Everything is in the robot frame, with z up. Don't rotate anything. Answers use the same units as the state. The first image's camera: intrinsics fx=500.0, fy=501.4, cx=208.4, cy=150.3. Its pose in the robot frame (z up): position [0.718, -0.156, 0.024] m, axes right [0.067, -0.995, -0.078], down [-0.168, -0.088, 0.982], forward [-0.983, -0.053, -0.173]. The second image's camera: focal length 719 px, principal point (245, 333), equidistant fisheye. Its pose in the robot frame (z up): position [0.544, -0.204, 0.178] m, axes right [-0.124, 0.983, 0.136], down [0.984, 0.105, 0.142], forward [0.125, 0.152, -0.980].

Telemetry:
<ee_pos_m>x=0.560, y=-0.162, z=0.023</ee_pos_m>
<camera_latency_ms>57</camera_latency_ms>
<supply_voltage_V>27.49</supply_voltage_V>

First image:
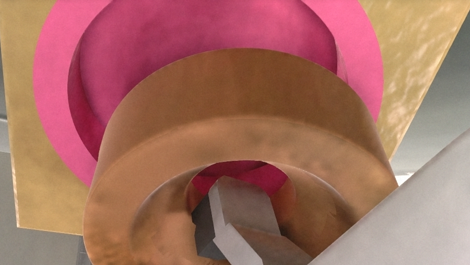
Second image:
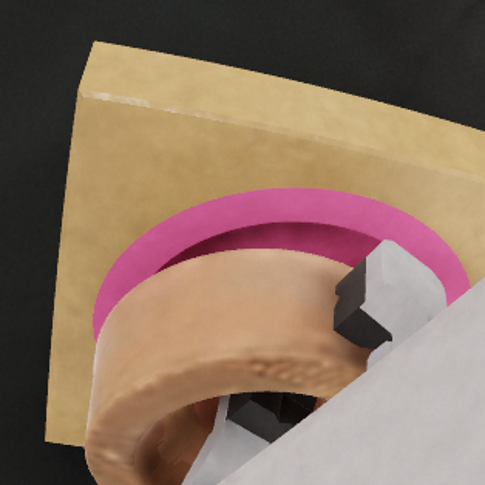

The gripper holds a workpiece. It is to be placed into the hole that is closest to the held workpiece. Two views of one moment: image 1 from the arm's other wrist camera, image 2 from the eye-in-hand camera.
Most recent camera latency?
57 ms

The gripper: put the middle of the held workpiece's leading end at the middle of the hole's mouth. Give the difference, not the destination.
x=-0.005, y=0.010, z=-0.018
